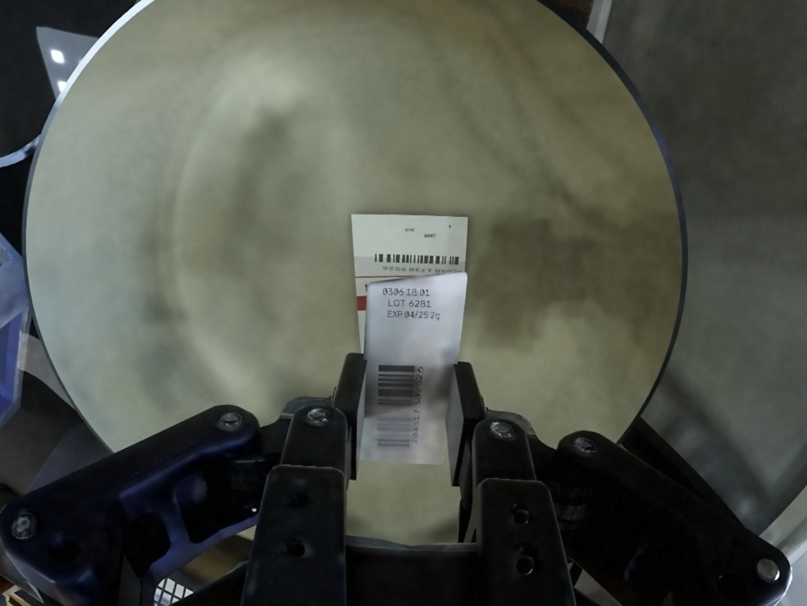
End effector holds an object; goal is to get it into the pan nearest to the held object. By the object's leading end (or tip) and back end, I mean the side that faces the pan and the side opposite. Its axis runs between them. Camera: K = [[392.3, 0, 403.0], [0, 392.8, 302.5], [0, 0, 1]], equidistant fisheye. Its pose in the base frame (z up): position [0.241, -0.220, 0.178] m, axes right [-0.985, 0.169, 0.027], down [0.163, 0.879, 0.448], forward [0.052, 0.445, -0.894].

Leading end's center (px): (406, 377)
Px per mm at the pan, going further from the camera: 2.3
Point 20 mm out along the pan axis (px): (313, 413)
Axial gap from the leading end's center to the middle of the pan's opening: 7.3 mm
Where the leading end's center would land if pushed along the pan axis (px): (406, 363)
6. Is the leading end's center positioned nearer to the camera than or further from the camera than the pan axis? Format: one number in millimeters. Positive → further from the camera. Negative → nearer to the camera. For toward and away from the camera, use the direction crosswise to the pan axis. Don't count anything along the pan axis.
-7.8
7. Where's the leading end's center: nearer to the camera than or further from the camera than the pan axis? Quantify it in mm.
Nearer, 7.8 mm
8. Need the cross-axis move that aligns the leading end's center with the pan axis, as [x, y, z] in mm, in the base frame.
[28.8, -0.8, 0.0]
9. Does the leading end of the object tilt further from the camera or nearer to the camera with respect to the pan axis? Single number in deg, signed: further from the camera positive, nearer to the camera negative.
+6
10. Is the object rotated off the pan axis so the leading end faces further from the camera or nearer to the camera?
Further
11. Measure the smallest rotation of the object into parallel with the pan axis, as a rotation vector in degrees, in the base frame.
[-6, 1, 0]
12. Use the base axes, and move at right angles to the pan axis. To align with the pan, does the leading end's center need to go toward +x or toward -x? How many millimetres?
+x, 28.8 mm
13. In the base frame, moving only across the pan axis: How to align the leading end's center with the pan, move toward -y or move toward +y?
-y
